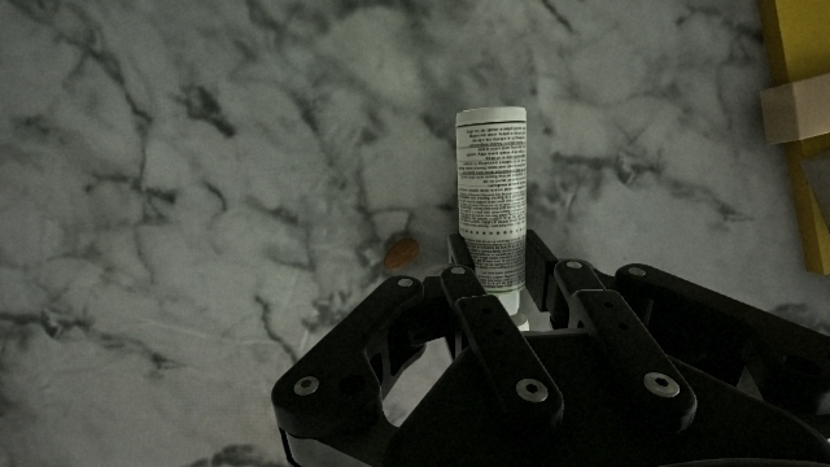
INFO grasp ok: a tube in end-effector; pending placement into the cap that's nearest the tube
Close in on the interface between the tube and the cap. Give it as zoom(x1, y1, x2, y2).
zoom(360, 110, 630, 380)
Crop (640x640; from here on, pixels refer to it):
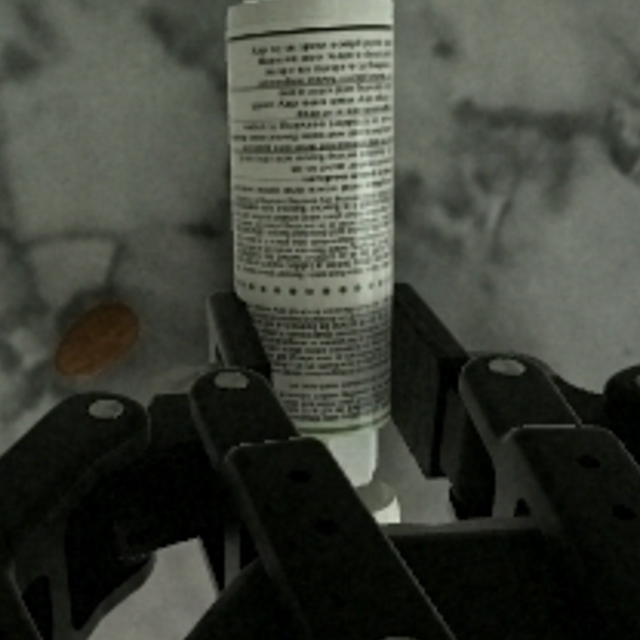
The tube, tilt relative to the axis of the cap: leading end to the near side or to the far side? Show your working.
If it were straight, the tube would be seen about 73° from end-on
It's seen about 66° from end-on
Its tail end leans 73 - 66 = 7° to the near side, so its leading end points to the far side
Answer: far side
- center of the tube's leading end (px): [315, 467]
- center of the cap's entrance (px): [321, 497]
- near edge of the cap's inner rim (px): [324, 519]
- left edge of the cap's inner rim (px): [257, 502]
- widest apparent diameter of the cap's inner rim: 128 px
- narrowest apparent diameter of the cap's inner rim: 42 px
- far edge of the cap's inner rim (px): [319, 478]
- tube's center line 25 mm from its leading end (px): [313, 345]
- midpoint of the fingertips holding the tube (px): [307, 328]
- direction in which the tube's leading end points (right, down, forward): [0.06, 0.97, 0.22]
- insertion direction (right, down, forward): [0.14, 0.99, 0.07]
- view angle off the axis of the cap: 71 deg
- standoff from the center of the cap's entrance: 6.3 mm
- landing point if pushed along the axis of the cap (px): [319, 498]
